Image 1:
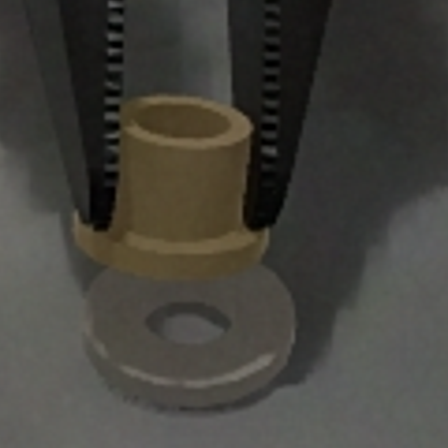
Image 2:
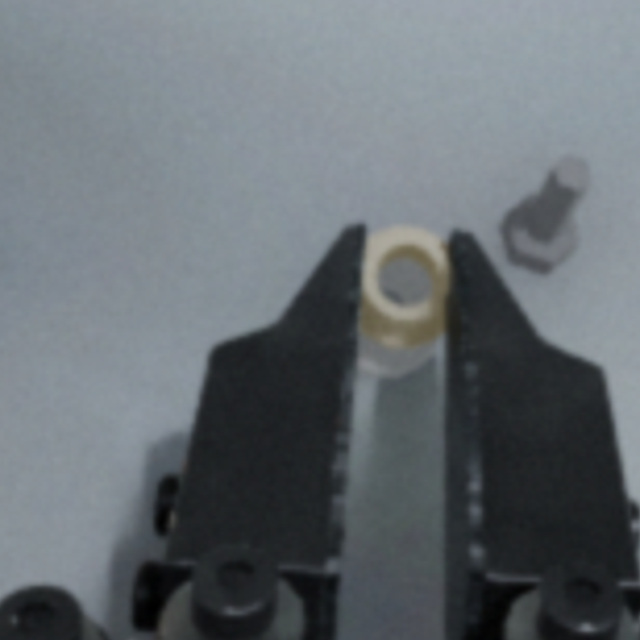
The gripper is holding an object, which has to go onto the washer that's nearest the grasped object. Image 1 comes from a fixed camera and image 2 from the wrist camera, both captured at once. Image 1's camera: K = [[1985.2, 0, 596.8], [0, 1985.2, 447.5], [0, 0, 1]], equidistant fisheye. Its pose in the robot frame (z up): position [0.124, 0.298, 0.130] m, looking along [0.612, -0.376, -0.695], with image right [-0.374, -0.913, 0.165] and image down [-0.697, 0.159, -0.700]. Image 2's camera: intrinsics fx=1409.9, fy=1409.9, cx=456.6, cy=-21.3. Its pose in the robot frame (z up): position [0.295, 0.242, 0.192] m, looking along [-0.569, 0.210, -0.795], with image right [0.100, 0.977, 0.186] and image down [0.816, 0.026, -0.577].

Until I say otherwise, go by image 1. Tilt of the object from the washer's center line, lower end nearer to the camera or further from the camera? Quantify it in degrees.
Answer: 15 degrees nearer
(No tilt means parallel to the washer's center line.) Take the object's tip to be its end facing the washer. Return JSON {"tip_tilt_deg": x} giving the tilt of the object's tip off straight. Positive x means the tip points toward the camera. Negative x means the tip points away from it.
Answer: {"tip_tilt_deg": 15}
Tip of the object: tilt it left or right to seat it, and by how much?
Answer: Right by 3°
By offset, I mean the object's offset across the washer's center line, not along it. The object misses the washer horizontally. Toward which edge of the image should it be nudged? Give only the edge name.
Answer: right
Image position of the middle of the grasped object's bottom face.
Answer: (169, 238)
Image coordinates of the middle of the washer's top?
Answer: (188, 312)
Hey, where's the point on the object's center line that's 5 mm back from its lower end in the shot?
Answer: (176, 173)
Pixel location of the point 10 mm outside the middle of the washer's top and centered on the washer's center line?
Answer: (192, 206)
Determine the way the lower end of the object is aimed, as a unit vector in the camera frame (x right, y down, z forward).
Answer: [-0.18, 0.86, 0.48]
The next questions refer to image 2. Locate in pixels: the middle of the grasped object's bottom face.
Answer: (403, 288)
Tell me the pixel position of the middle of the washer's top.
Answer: (381, 308)
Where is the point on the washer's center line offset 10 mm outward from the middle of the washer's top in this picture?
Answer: (394, 274)
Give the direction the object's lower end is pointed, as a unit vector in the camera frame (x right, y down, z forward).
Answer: [-0.08, 0.36, 0.93]
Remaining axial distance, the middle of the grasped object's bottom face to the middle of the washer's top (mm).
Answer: 7.0 mm
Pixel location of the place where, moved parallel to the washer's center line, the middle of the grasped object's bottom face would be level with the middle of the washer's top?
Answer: (394, 311)
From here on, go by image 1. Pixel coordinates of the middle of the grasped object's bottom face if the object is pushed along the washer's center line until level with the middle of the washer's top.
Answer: (167, 311)
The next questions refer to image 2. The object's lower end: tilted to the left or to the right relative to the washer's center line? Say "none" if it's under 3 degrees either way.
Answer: none
